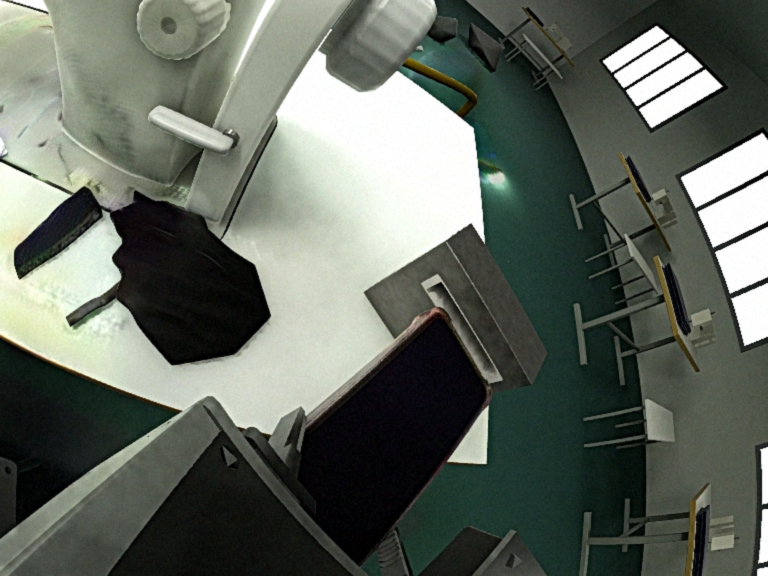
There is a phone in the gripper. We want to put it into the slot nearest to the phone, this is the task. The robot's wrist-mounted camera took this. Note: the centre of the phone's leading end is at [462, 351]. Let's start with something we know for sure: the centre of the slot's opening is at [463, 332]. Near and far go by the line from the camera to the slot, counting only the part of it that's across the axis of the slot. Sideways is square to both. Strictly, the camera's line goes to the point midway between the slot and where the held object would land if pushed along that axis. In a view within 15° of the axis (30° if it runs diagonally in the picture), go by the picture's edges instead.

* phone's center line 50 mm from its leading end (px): [426, 394]
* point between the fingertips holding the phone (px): [342, 480]
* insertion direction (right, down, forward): [0.60, -0.42, 0.68]
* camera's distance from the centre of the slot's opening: 27.1 cm
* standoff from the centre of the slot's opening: 13.8 mm
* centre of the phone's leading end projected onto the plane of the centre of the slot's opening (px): [471, 341]
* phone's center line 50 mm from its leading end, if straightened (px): [426, 394]
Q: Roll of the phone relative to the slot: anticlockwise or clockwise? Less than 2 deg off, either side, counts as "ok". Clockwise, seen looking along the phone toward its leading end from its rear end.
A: ok
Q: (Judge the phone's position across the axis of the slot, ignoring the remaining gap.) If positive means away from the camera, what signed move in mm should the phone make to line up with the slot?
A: -2.0 mm
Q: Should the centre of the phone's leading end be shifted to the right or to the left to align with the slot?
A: left
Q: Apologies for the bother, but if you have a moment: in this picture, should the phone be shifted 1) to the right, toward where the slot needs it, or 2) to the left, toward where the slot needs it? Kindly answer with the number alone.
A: 2
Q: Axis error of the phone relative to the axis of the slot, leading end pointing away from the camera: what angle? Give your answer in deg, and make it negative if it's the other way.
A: 0
